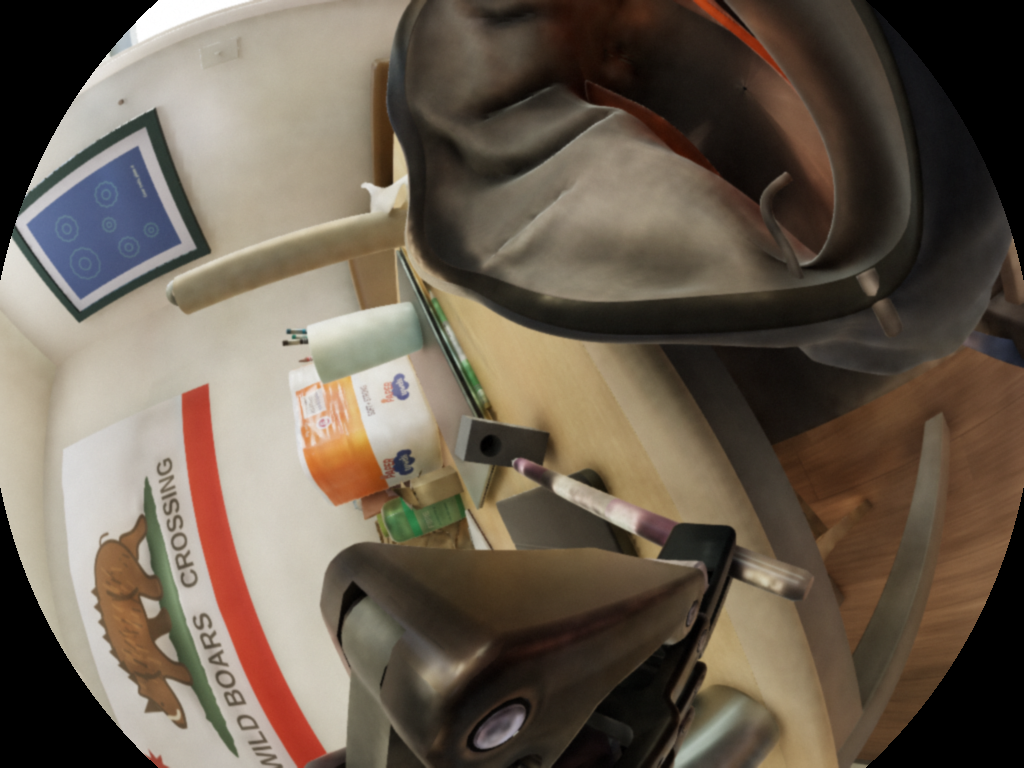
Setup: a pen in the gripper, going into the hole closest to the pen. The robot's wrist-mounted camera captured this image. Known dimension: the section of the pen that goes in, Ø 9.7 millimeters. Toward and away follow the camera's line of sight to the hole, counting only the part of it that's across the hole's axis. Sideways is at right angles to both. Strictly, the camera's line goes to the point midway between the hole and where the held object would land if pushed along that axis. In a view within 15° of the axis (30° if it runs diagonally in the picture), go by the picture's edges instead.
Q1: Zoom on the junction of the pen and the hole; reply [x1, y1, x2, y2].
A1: [450, 410, 550, 510]
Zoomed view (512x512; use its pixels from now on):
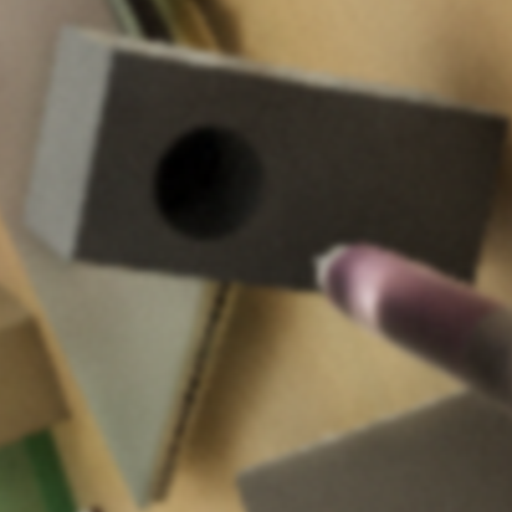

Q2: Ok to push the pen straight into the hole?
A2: No. Move the pen 10.2 mm closer to the camera. Then guide it straight in.

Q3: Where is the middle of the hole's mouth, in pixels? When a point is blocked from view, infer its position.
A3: (209, 183)

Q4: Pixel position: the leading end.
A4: (317, 260)

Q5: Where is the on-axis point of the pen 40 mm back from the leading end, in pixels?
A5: (476, 339)

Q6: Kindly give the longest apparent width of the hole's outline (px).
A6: 117 px

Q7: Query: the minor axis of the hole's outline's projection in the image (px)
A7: 107 px

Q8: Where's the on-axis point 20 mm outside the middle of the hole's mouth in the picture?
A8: (266, 215)

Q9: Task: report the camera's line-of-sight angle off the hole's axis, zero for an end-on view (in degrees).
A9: 24 degrees

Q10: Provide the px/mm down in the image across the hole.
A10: 7.4

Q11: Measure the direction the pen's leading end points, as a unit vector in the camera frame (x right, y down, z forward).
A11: [-0.43, -0.03, 0.90]

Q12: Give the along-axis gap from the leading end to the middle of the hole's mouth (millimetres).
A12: 18.4 mm

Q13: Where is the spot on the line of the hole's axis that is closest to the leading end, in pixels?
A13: (261, 212)

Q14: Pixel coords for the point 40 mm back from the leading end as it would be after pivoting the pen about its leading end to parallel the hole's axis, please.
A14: (467, 345)

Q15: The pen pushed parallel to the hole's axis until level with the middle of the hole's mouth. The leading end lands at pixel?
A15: (263, 228)
